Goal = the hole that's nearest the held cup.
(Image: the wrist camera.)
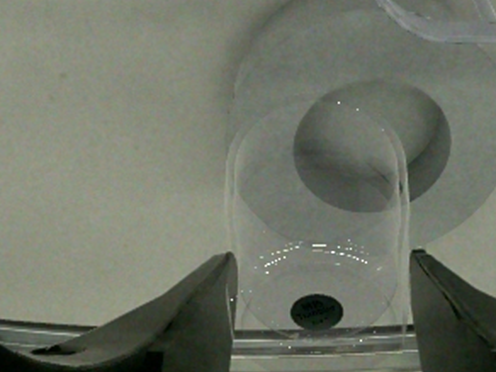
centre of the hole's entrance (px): (373, 150)
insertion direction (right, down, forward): [-0.03, -0.54, 0.84]
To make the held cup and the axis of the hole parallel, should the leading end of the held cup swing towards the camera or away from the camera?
towards
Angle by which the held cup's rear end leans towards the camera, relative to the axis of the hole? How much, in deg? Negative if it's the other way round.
+4.0
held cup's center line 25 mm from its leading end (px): (316, 217)
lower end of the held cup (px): (316, 175)
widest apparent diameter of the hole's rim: 159 px
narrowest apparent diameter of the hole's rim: 132 px
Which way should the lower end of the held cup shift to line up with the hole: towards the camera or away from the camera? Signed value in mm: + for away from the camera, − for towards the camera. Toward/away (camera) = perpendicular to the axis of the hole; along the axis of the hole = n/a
+11.3
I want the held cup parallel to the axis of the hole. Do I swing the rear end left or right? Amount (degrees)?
0.3 deg right
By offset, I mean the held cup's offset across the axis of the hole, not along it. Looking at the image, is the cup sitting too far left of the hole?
Yes
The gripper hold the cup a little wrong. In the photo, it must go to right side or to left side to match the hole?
Right side
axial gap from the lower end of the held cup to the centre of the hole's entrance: 28.1 mm
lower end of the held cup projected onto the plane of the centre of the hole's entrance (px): (314, 133)
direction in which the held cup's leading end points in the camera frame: [-0.01, -0.48, 0.88]
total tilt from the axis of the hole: 4.0 deg
